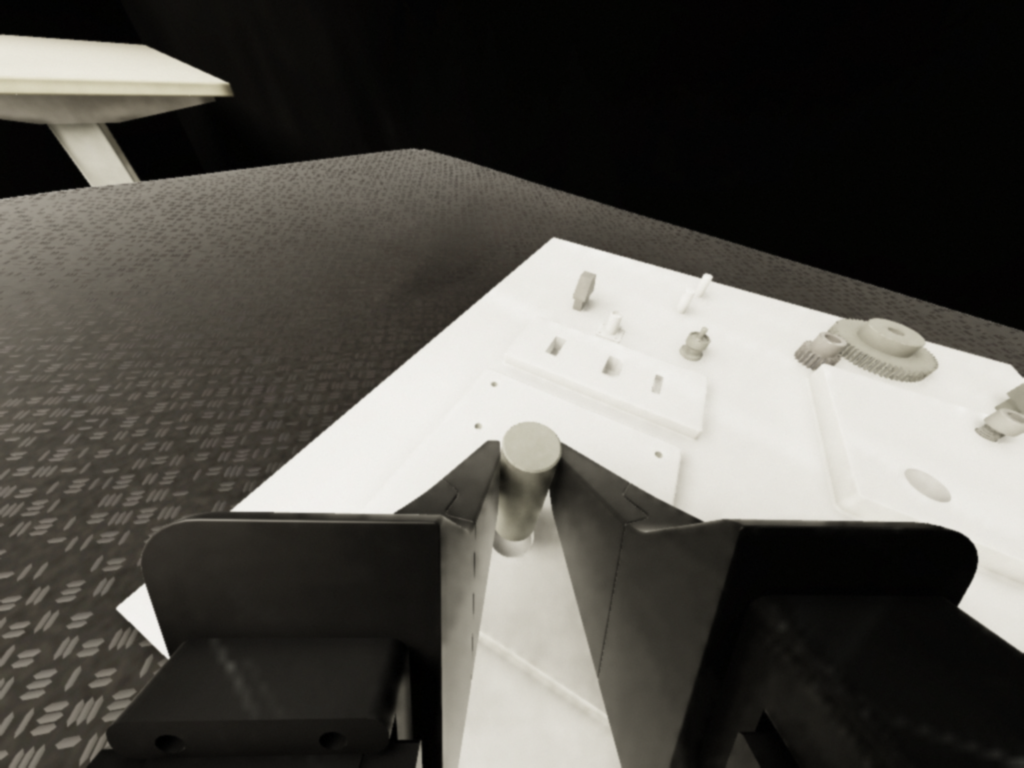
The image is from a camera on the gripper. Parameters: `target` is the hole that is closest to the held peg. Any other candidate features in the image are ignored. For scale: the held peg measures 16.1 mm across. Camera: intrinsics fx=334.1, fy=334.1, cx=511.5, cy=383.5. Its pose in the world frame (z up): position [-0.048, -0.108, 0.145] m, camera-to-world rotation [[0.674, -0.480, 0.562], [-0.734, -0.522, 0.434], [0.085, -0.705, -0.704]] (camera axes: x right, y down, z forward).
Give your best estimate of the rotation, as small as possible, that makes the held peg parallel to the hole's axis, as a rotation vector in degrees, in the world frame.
[-1, 0, 0]
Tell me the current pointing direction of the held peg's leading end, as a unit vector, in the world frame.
[0.01, 0.02, -1.00]
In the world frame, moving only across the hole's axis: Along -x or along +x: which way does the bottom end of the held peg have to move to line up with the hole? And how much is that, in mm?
1.8 mm -x
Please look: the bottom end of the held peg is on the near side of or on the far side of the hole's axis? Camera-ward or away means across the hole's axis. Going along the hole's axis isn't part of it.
Far side
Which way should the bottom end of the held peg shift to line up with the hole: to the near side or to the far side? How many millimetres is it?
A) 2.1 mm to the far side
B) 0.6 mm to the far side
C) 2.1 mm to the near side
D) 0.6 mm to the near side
C
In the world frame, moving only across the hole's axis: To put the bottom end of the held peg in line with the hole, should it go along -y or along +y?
-y
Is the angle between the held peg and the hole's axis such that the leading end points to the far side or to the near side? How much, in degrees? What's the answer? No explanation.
0.8° to the far side
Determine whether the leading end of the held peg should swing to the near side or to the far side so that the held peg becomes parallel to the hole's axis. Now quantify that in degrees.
0.8° to the near side
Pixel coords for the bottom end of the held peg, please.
(514, 519)
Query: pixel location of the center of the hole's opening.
(511, 532)
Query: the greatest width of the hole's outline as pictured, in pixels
46
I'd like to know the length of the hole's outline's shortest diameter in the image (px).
44
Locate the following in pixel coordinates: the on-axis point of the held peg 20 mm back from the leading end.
(520, 494)
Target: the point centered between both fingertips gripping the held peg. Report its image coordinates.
(519, 457)
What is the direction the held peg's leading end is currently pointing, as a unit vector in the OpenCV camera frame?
[-0.09, 0.69, 0.72]
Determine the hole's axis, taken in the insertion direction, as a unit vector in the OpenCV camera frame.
[-0.08, 0.70, 0.70]
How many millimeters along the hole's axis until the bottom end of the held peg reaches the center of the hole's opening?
7.5 mm
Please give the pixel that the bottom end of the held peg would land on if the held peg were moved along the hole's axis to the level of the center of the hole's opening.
(512, 527)
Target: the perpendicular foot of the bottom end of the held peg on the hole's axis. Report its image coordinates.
(513, 524)
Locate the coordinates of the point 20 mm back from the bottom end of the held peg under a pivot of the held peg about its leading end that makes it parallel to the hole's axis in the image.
(519, 493)
